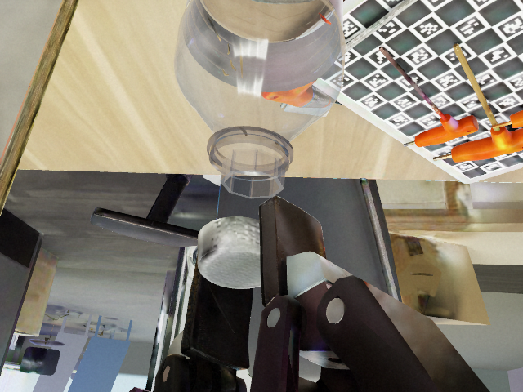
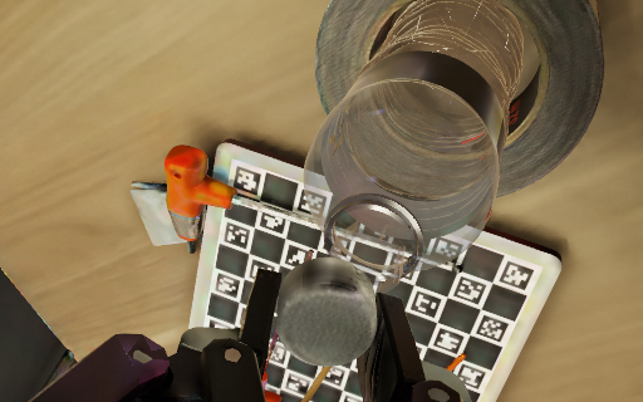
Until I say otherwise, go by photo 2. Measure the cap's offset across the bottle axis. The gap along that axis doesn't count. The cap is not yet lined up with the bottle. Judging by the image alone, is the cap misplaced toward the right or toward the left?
Toward the left
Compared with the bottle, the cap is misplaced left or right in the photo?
Left
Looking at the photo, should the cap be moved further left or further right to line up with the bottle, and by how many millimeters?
Further right, 6 mm
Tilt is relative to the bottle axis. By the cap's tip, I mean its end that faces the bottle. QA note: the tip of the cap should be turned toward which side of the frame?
Right
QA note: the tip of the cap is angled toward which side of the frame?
Left
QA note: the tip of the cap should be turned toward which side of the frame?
Right
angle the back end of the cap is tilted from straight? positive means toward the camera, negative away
+6°
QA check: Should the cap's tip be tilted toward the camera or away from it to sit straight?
The tip should be tilted 6° toward the camera.
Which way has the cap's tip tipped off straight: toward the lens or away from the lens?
Away from the lens, by 6°.
